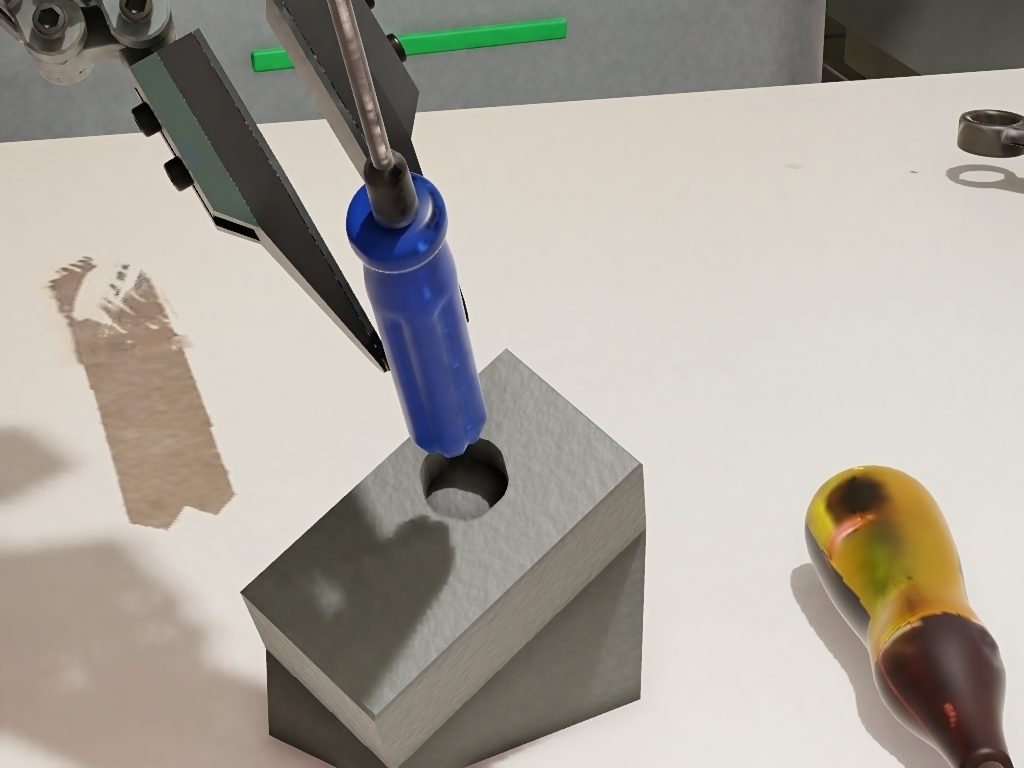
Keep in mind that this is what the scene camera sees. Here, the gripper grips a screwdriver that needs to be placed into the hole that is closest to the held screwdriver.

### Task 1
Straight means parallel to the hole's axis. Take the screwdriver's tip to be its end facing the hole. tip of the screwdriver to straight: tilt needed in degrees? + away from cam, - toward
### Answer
+3°
